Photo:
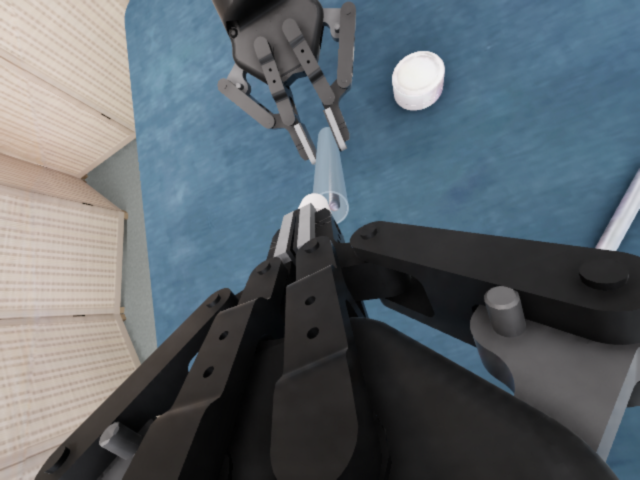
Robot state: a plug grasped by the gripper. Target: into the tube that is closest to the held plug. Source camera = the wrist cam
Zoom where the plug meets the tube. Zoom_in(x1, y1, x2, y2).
zoom_in(250, 160, 360, 270)
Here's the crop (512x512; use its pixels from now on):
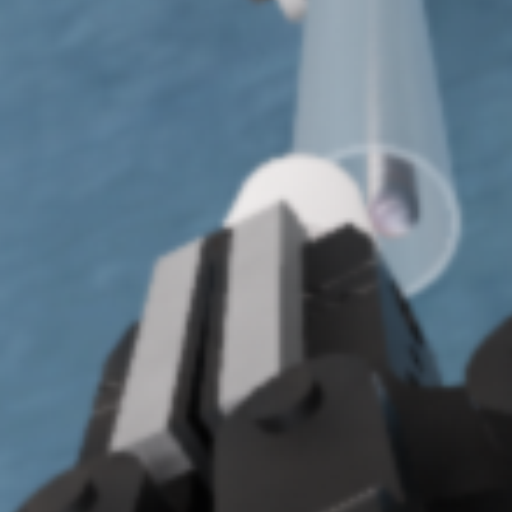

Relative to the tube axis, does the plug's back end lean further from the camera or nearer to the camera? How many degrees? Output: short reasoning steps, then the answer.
Leading end at [301, 214]
10 mm back along its center line: [298, 249]
If it were straight, that would be at [298, 251]
The difference has a component of 1.4 px nearer to the camera
At about 8.1 px/mm, that's 1.4 / 8.1 = 0.2 mm
Its back end leans asin(0.2 / 10) = 1° that way, so its leading end points further from the camera
=> Nearer, 1°

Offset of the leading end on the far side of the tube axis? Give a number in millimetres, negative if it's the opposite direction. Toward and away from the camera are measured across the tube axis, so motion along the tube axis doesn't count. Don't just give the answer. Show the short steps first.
Leading end at [301, 214], tube at [372, 228]
Gap along the axis ≈ 1.7 mm
Pushed straight in, it lands at [301, 208]
Its miss has a component of 18.4 px nearer to the camera
Scale that way ≈ 7.66 px/mm
Offset = 18.4 / 7.66 = 2.4 mm
=> -2.4

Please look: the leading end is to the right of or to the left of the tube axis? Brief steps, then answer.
Leading end at [301, 214], tube at [372, 228]
Gap along the axis ≈ 1.7 mm
Pushed straight in, it lands at [301, 208]
Its miss has a component of 71.7 px to the left
Scale that way ≈ 8.34 px/mm
Offset = 71.7 / 8.34 = 8.6 mm
=> Left

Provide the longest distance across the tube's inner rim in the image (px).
154 px

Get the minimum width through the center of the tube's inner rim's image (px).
141 px

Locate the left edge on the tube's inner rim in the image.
[295, 227]

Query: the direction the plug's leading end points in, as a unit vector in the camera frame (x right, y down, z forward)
[0.01, -0.49, 0.87]

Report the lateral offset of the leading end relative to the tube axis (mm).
8.9 mm
